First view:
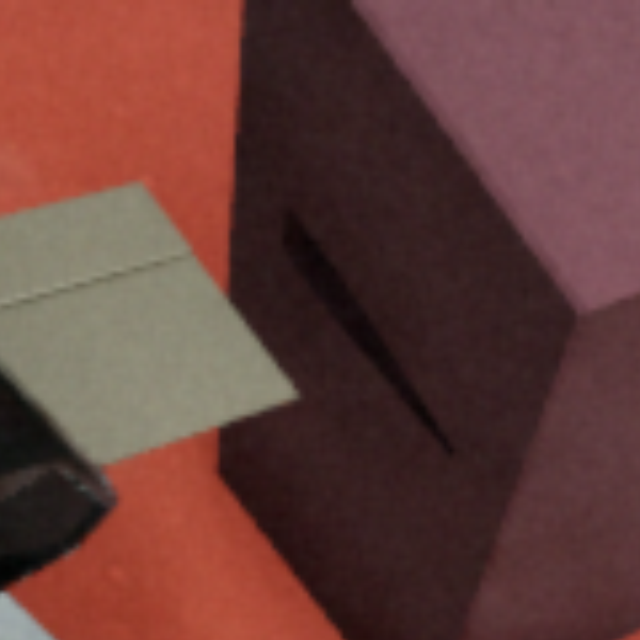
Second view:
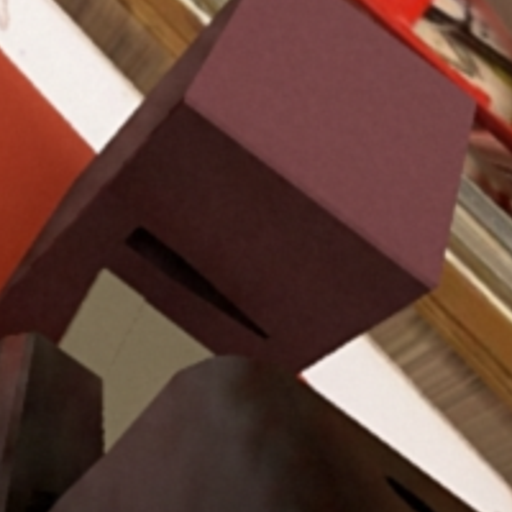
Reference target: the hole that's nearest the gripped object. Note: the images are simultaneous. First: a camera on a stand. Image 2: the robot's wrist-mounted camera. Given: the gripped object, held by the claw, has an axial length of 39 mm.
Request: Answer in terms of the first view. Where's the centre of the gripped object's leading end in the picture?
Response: [221, 292]
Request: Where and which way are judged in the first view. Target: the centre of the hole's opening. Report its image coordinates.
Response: [369, 341]
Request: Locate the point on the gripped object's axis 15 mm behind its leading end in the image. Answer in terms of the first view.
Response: [35, 348]
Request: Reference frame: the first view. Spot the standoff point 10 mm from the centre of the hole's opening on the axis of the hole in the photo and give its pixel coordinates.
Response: [267, 377]
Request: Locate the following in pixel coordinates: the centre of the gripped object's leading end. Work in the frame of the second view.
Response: [164, 317]
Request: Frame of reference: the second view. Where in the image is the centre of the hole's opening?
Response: [199, 285]
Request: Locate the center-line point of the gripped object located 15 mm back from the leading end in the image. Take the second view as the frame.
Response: [115, 422]
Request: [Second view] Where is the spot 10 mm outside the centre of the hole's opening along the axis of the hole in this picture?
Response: [172, 344]
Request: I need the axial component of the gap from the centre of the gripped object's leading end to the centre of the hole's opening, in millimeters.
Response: 11.7 mm
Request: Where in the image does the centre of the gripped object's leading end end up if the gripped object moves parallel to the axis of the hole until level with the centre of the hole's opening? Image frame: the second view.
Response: [197, 248]
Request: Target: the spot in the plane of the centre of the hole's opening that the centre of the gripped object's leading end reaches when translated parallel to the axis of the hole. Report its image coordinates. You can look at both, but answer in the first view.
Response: [349, 252]
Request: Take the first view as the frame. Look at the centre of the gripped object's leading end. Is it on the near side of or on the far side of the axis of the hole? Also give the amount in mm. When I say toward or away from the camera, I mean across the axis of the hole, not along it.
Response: near side, 3.1 mm
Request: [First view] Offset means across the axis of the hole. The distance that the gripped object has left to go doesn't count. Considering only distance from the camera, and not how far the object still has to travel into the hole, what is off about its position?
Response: It is too close to the camera
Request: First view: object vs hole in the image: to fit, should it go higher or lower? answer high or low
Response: low
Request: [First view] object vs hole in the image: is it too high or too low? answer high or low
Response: high
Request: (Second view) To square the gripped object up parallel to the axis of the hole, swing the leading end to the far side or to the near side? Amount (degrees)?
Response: near side, 1 deg
